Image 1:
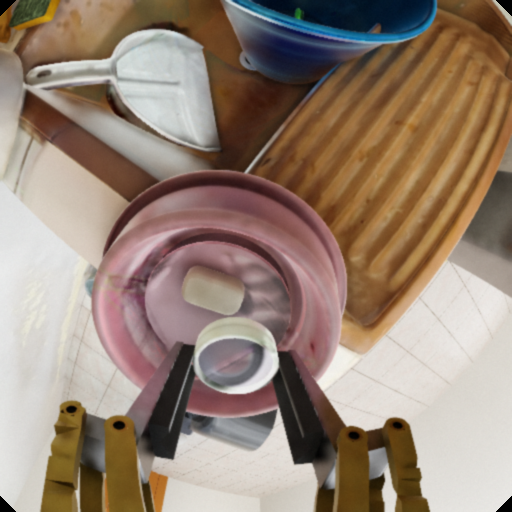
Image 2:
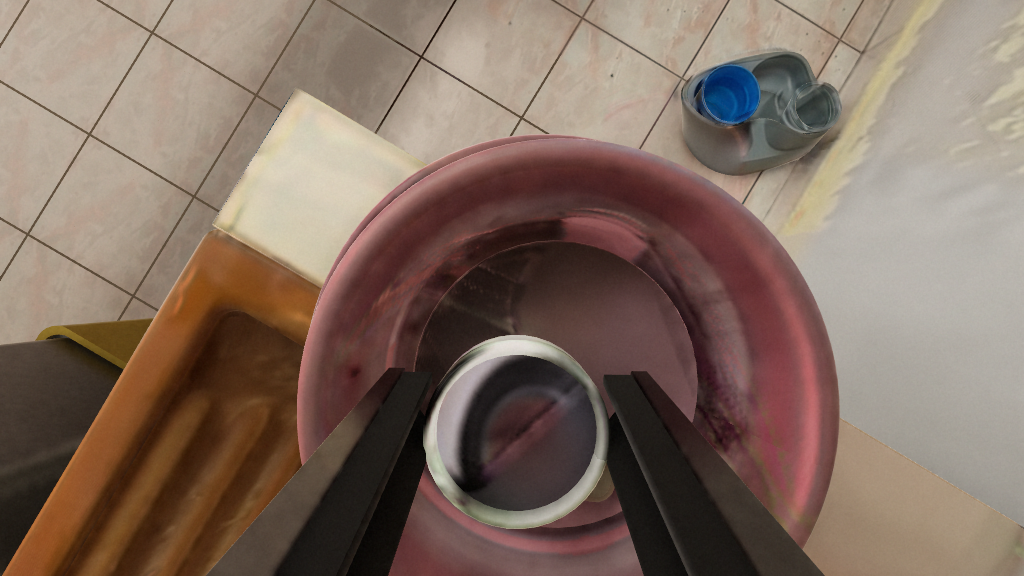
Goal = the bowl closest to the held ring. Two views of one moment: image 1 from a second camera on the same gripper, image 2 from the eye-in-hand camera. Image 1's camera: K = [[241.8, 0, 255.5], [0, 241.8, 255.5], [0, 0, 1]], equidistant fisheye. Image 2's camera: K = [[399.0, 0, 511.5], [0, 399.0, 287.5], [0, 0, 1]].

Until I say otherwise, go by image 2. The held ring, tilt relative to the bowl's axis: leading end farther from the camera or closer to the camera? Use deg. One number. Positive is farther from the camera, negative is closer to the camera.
-1

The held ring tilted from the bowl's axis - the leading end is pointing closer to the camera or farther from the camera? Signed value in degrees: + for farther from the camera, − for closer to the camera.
-1
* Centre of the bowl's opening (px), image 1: [209, 347]
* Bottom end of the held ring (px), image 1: [236, 349]
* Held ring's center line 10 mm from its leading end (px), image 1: [235, 360]
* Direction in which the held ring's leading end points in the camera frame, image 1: [-0.05, -0.30, 0.95]
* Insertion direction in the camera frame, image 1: [-0.02, -0.32, 0.95]
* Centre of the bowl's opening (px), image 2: [571, 405]
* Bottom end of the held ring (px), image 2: [516, 415]
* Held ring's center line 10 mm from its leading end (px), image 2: [516, 428]
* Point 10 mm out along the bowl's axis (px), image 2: [577, 415]
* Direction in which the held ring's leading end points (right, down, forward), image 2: [0.00, -0.02, 1.00]
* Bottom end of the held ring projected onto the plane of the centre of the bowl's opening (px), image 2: [515, 413]
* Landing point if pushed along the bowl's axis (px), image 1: [236, 347]
